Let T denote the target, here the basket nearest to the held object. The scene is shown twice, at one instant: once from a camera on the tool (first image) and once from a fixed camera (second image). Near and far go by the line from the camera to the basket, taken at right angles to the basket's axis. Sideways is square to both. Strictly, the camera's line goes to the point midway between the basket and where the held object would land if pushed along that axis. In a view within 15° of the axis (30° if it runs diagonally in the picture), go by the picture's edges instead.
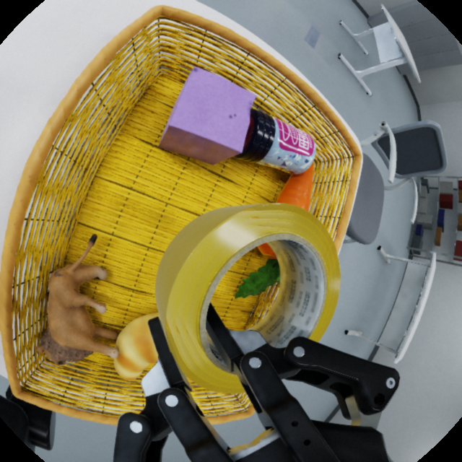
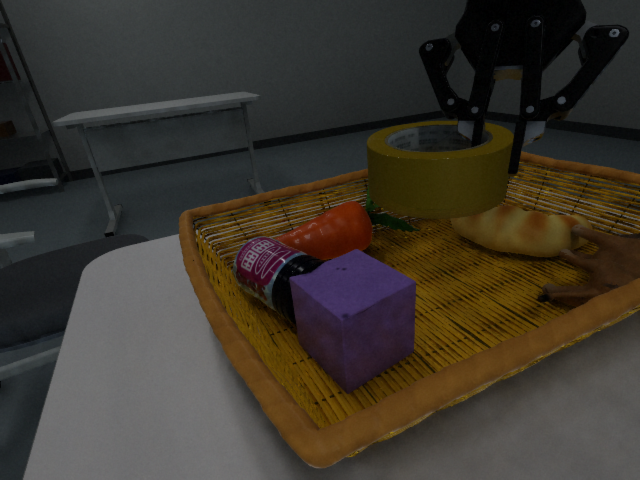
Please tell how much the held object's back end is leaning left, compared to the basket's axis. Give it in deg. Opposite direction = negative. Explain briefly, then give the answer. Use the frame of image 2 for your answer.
Leading end at (434, 189)
30 mm back along its center line: (435, 155)
If it were straight, that would be at (435, 155)
The difference has a component of 0.0 px right
At about 1.27 px/mm, that's 0.0 / 1.27 = 0.0 mm
Its back end leans asin(0.0 / 30) = 0° that way
=> 0

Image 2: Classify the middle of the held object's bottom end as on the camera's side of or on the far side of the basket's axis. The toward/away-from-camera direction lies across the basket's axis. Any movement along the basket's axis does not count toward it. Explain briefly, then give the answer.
Image 2: leading end at (434, 189), basket at (438, 210)
Image 1: leading end at (236, 287), basket at (214, 264)
Let g be the gap along the axis, d the offset away from image 2's camera, and s the offset to the right in image 2
s ≈ -4.7 mm
In image 2 it looks 17.5 mm out along the axis: 0.92 g + 0.38 d = 17.5
In image 1 it looks 21.9 mm out along the axis: 0.47 g + 0.79 d - 0.4 s = 21.9
Solving: g = 11.3 mm, d = 18.6 mm
=> Far side

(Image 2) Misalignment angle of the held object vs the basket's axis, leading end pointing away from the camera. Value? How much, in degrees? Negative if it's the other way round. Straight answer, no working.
3

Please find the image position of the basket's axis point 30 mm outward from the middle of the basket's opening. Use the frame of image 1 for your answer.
(234, 278)

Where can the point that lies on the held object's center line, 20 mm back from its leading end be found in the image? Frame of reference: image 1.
(251, 297)

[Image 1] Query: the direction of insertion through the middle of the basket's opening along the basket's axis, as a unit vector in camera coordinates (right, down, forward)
[-0.46, -0.12, 0.88]

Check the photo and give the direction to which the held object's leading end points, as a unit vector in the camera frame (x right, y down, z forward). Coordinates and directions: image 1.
[-0.43, -0.07, 0.90]

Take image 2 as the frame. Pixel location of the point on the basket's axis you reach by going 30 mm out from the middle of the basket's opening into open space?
(440, 175)

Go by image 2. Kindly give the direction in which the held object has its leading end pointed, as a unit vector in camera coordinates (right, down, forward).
[0.11, 0.86, 0.49]

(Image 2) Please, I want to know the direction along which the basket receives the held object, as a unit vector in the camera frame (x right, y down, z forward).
[0.09, 0.89, 0.44]

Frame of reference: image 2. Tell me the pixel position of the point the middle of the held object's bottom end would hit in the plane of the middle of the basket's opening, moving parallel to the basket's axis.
(433, 201)

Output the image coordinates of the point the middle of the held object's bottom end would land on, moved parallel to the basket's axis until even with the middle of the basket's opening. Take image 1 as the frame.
(229, 282)

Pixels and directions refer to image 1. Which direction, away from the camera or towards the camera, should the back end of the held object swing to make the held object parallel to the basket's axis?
Away

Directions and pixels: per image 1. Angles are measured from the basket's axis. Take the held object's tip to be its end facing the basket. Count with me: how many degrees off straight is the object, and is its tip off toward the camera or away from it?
3 degrees, away from the camera.
